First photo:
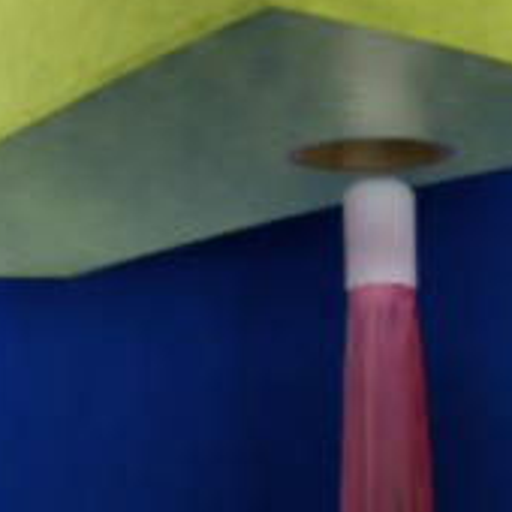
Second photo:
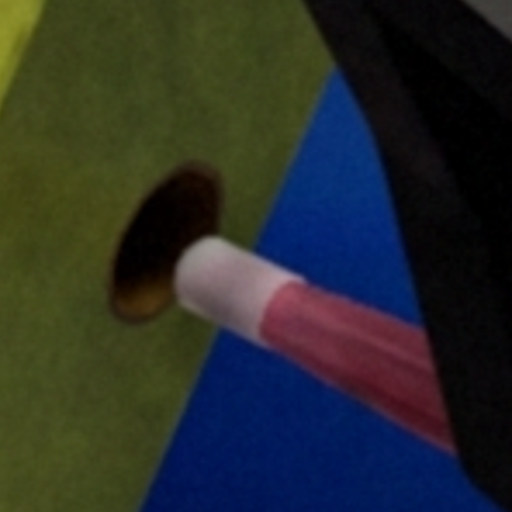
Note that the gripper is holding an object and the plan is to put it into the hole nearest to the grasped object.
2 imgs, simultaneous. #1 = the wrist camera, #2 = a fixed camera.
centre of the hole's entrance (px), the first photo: (371, 155)
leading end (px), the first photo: (378, 180)
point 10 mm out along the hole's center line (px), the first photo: (375, 290)
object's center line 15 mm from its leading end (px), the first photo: (383, 380)
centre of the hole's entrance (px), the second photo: (165, 242)
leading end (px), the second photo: (190, 267)
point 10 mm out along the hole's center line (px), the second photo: (281, 307)
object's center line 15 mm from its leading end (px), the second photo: (361, 352)
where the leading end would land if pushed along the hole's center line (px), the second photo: (171, 256)
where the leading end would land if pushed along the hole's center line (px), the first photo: (378, 159)

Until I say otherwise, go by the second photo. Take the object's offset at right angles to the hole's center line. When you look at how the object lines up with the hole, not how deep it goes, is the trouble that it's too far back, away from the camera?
Yes

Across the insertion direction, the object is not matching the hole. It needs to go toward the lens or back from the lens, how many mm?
Toward the lens, 1.6 mm.

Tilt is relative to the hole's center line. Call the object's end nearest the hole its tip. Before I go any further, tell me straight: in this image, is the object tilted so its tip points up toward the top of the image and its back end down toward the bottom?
No

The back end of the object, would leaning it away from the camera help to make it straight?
Yes

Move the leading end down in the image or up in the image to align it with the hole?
up

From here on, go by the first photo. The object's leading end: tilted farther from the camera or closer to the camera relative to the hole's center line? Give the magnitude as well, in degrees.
4 degrees farther

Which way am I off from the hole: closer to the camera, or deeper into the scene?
Deeper into the scene.
